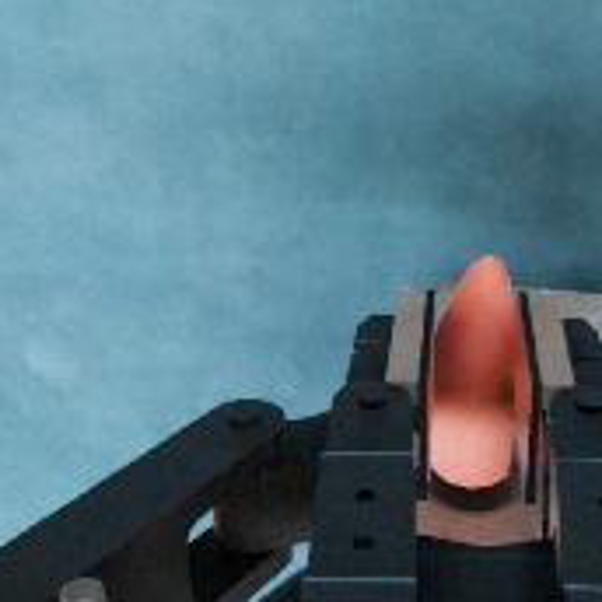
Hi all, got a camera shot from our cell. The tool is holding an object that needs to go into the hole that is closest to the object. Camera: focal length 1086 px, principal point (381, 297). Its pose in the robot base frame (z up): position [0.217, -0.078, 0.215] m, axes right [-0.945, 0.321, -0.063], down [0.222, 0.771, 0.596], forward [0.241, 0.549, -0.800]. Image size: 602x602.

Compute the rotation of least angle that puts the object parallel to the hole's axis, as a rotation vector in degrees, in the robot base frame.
[-3, 1, 1]
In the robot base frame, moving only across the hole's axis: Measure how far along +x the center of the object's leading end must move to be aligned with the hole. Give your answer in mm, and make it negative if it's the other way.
0
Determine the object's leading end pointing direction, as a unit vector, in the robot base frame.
[0.32, 0.95, 0.05]
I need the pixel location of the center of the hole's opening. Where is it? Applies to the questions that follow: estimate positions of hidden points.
(470, 476)
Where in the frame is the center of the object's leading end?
(471, 459)
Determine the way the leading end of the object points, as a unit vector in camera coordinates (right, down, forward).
[0.00, 0.83, 0.55]
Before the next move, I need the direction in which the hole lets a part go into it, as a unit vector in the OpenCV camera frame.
[0.03, 0.80, 0.60]
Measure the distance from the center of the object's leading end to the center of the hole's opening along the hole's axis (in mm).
3 mm
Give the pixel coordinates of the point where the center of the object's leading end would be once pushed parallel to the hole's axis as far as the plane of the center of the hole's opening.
(470, 468)
